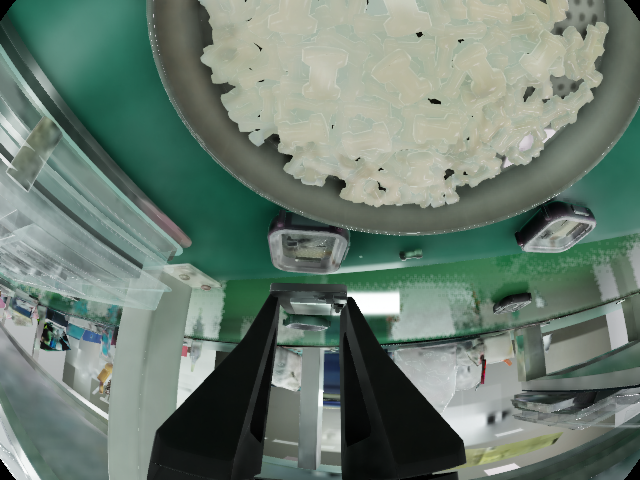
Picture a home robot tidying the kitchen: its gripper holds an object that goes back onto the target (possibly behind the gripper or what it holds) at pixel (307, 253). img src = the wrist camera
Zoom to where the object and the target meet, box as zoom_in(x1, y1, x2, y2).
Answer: zoom_in(270, 180, 410, 320)
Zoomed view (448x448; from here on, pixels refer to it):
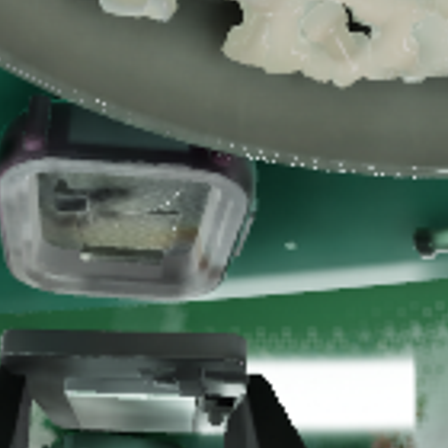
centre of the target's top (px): [119, 233]
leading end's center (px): [137, 377]
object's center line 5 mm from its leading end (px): [135, 413]
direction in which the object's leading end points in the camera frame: [0.05, -0.88, 0.48]
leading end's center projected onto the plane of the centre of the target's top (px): [144, 228]
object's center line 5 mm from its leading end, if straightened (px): [135, 413]

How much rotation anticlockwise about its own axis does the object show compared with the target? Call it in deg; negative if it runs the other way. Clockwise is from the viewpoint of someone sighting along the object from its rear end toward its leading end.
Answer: 10

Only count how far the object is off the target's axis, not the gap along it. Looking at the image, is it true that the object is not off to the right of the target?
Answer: No

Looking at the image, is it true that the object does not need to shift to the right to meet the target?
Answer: Yes

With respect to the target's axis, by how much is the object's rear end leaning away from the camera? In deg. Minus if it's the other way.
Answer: 1

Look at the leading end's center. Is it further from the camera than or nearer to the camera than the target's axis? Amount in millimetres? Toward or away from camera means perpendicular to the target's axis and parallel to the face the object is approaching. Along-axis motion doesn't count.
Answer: 2 mm nearer

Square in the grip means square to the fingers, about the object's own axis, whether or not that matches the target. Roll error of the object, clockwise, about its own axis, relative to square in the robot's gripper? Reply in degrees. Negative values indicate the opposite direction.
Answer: -10

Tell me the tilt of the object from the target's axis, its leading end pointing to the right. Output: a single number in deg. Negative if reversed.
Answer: 1

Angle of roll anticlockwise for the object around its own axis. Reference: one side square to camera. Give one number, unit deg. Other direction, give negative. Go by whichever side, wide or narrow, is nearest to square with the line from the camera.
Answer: 7
